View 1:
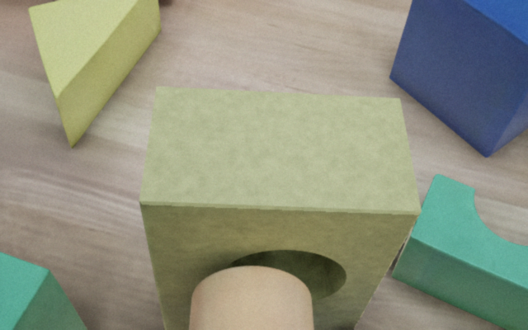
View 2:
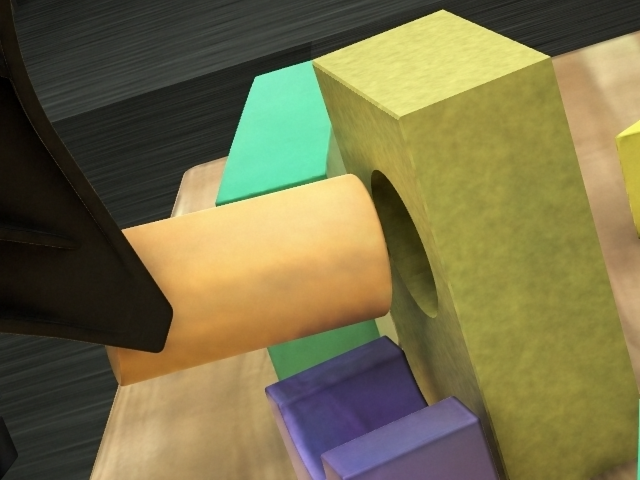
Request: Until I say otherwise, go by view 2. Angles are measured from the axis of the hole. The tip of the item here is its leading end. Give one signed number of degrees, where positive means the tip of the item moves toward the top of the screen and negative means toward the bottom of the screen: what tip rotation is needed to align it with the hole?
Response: 8
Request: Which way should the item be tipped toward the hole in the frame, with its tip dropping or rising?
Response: rising
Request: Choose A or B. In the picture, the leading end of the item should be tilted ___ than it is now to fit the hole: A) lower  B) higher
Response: B
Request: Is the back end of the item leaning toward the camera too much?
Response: Yes
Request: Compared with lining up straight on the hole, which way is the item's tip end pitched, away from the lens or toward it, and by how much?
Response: Away from the lens, 3°
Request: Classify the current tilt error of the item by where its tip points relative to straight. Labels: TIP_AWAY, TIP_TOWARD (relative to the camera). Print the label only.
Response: TIP_AWAY
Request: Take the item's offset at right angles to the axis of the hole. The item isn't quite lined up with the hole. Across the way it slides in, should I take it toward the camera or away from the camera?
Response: toward
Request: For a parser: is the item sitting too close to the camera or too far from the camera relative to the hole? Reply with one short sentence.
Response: It is too far from the camera.
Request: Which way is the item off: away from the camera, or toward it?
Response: away
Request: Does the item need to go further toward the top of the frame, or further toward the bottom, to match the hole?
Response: Further toward the bottom
